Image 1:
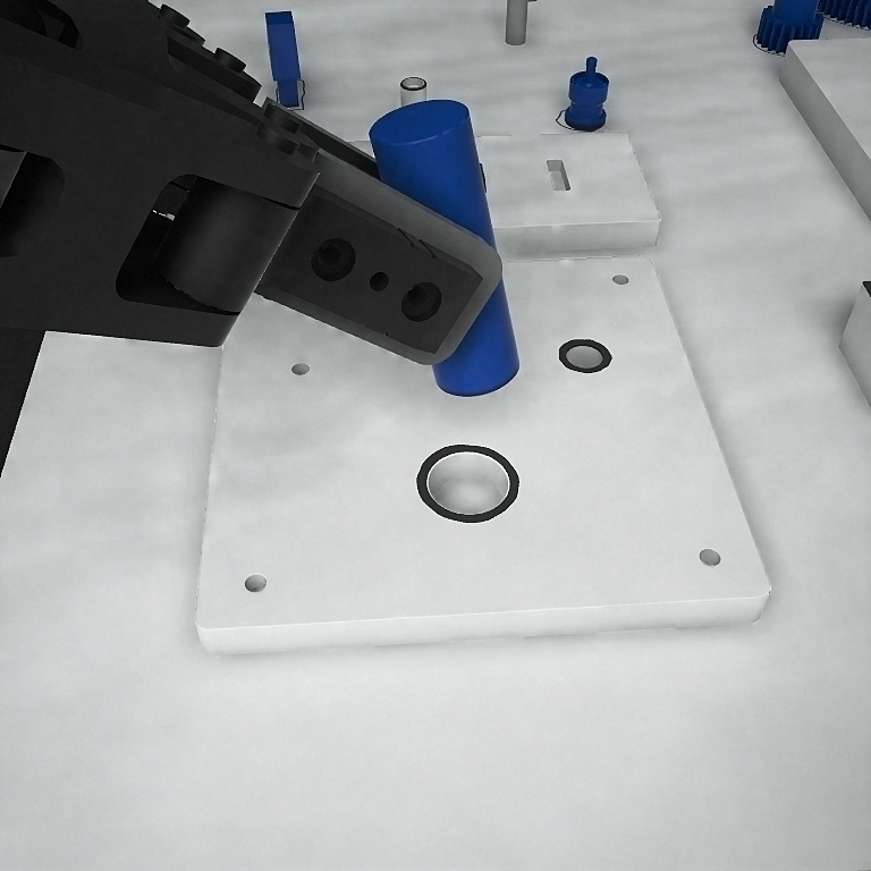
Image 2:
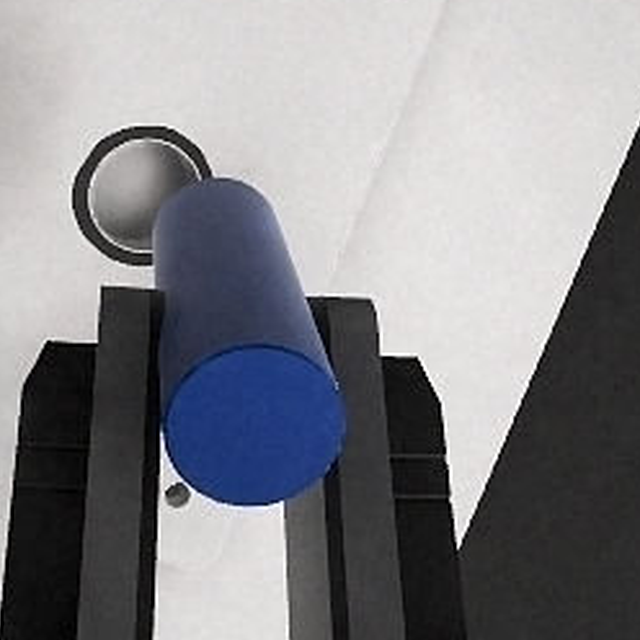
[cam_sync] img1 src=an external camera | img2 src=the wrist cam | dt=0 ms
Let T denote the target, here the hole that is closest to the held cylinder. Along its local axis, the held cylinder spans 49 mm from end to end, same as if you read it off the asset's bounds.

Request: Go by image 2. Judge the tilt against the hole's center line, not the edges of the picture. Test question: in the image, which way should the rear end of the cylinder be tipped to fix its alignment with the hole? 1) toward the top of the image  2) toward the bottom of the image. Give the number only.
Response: 1
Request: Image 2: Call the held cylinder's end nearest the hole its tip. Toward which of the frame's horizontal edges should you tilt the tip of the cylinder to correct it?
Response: Toward the bottom edge
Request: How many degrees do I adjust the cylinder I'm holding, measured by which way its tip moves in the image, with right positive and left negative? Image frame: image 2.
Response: -11°
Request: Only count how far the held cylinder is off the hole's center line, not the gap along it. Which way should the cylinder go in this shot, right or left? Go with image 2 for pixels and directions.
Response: It should go left.
